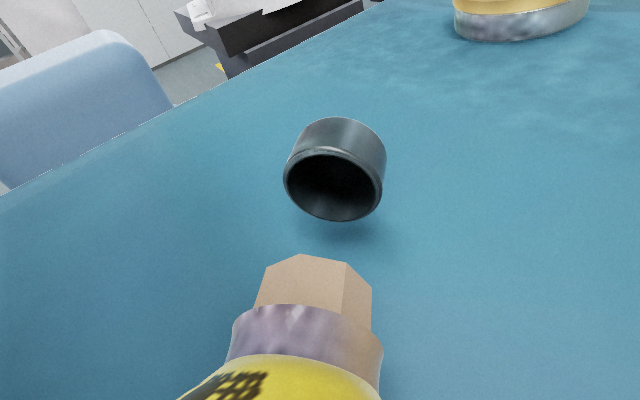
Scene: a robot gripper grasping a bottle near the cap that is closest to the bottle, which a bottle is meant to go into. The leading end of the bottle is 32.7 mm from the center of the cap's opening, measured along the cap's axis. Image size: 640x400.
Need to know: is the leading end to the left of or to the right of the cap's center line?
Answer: Right

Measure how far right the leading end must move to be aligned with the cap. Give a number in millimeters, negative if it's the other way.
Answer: -3.4

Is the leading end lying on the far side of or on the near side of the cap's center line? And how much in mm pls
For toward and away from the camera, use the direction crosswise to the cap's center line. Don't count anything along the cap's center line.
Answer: Near side, 2.0 mm

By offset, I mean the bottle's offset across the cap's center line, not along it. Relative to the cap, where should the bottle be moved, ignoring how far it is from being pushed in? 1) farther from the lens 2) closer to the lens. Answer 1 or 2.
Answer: 1

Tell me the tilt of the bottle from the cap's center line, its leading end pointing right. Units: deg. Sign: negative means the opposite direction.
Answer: -4

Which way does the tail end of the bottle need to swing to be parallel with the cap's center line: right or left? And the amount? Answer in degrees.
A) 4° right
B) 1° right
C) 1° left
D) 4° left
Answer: D

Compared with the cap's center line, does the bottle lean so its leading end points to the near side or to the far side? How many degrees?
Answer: Far side, 6°

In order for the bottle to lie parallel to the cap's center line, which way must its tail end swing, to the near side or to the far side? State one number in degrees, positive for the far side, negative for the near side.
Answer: 6

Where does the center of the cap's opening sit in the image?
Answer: [330, 190]

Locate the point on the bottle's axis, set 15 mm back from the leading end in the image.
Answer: [304, 357]

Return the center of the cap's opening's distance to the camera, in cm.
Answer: 9.9 cm

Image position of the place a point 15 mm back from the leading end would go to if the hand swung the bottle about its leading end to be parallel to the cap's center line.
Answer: [298, 358]

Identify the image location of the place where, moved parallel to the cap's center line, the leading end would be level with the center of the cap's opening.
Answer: [343, 189]

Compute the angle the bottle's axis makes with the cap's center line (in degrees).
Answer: 7°
